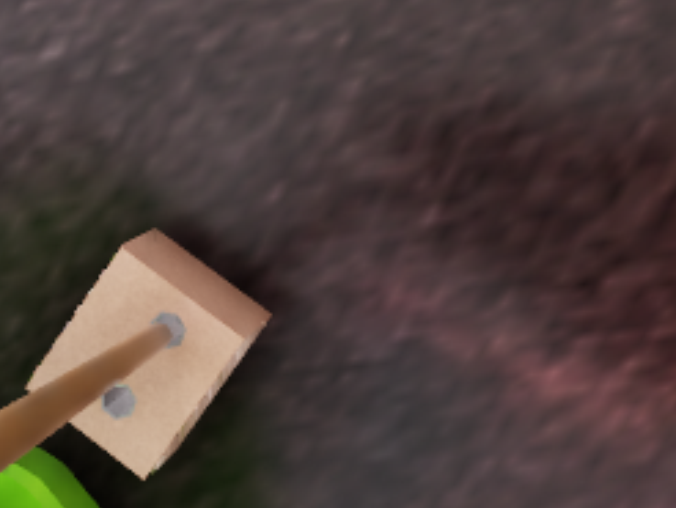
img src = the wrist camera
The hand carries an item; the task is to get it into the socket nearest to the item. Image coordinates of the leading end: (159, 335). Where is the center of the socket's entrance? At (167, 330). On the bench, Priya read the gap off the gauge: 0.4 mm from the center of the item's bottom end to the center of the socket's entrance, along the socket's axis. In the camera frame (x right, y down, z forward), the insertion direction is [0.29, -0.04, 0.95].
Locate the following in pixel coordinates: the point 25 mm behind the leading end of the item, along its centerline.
(125, 357)
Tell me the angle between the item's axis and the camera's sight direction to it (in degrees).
15
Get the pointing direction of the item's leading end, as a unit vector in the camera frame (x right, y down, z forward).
[0.26, 0.00, 0.97]
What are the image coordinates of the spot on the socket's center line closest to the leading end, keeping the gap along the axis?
(167, 330)
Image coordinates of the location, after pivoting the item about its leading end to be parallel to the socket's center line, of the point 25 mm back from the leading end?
(120, 363)
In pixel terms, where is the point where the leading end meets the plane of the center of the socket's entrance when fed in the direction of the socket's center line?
(160, 334)
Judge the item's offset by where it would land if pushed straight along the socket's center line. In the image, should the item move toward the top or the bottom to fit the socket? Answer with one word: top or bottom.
top
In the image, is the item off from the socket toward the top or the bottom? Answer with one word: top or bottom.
bottom
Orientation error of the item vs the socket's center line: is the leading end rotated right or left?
left
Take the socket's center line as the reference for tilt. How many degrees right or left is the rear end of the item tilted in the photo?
2° right.
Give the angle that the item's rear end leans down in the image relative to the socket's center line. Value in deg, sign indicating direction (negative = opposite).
-3
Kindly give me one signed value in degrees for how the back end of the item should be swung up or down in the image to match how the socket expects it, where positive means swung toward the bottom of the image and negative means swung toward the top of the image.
+3°
